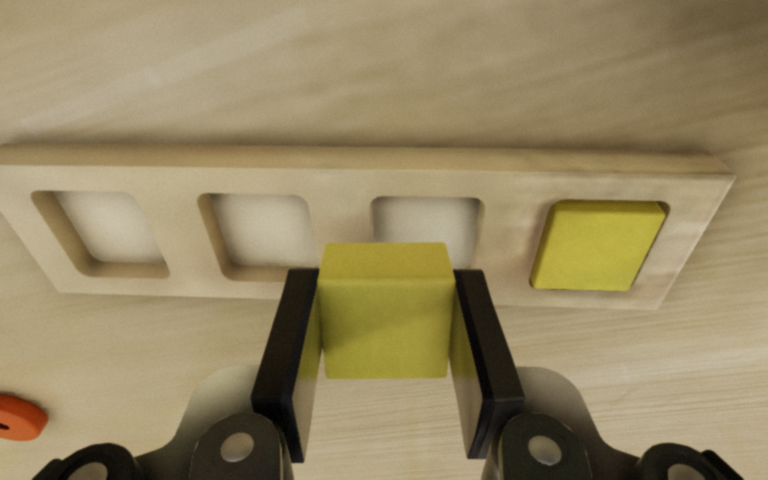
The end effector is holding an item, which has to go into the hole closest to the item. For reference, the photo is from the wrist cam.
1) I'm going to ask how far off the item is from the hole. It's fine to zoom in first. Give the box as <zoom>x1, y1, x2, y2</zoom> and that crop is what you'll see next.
<zoom>210, 100, 590, 480</zoom>
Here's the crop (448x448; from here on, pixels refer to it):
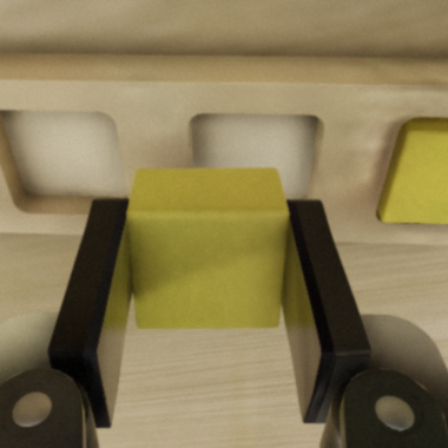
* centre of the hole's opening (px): (252, 171)
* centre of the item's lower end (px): (206, 224)
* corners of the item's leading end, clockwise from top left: (134, 166), (278, 165), (270, 274), (144, 275)
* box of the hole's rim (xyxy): [186, 113, 326, 221]
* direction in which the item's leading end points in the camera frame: [-0.01, -0.49, 0.87]
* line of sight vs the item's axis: 36°
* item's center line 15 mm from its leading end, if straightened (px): (203, 277)
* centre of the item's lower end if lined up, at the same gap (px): (254, 233)
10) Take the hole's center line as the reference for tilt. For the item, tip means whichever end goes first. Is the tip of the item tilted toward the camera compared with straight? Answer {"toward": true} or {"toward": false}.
{"toward": false}
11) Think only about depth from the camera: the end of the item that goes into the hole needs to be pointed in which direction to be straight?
Toward the camera
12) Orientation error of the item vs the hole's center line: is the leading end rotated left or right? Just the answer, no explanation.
left
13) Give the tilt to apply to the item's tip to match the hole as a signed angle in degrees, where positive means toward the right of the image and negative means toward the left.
+4°
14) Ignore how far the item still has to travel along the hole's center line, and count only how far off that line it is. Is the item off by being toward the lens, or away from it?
Toward the lens, 2.8 mm.
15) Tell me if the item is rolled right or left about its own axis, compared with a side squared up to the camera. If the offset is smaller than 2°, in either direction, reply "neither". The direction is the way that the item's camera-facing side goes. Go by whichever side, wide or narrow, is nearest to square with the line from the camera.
neither
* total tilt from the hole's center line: 11°
